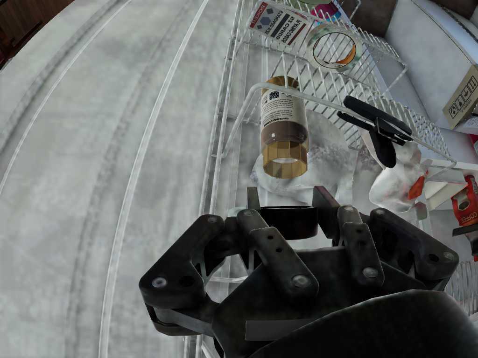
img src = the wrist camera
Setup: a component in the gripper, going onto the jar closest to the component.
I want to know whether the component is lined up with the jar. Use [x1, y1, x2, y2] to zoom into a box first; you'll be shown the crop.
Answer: [230, 110, 390, 270]
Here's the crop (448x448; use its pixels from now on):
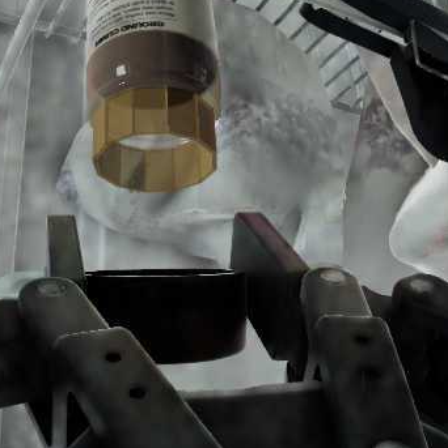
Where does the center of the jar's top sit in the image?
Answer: (155, 164)
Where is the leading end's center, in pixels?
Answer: (158, 272)
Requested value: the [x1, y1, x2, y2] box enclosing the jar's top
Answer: [93, 131, 217, 193]
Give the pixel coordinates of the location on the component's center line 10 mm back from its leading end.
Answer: (158, 312)
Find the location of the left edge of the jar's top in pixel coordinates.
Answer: (93, 165)
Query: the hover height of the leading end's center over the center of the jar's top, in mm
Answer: 43.0
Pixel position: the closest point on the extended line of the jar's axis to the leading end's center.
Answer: (157, 299)
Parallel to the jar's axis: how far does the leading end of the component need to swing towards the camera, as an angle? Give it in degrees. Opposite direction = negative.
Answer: -23
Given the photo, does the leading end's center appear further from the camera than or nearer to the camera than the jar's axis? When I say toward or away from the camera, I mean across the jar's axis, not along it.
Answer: nearer
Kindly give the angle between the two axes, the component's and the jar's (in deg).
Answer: 23
